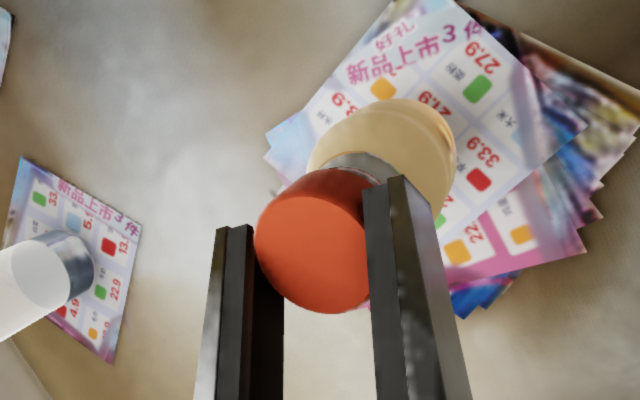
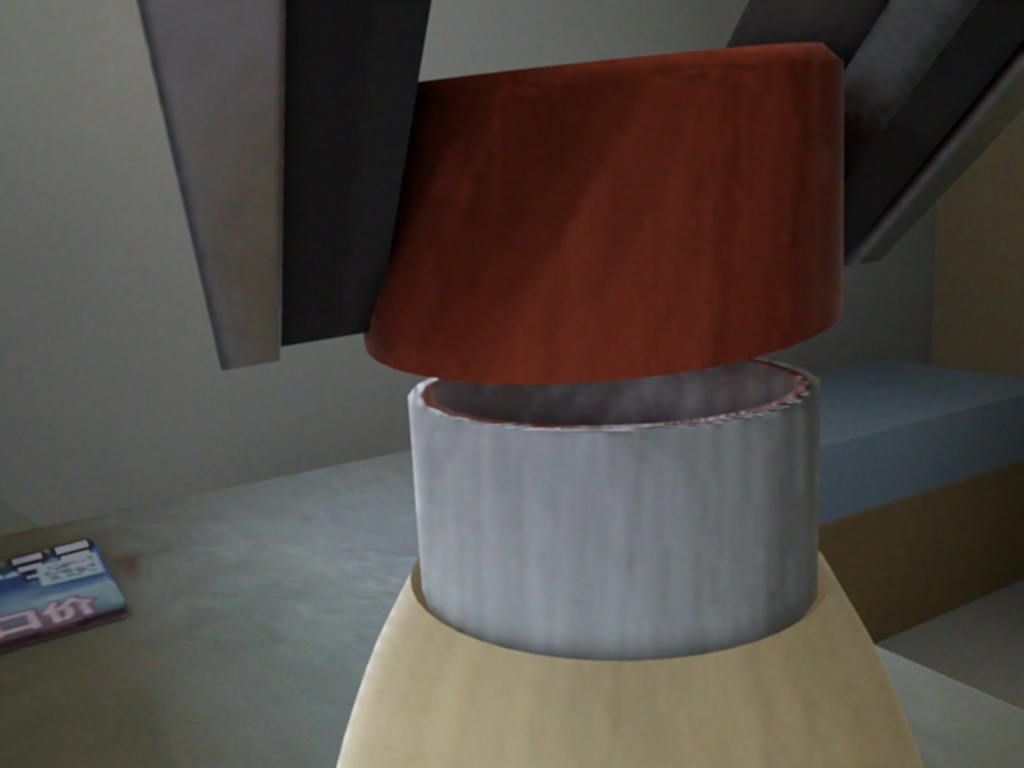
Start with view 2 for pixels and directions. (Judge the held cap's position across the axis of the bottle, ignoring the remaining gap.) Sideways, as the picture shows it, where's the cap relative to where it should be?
Too far left

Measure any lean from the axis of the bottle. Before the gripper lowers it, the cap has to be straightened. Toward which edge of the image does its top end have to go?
Right

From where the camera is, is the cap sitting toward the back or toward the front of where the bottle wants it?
front

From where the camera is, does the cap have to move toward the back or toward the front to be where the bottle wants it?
back

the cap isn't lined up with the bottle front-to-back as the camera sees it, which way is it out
forward, toward the camera

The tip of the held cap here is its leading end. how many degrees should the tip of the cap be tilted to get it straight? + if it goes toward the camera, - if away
+6°

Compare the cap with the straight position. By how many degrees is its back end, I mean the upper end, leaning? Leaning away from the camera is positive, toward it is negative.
-6°

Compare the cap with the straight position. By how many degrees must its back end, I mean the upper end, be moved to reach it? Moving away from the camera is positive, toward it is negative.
+6°
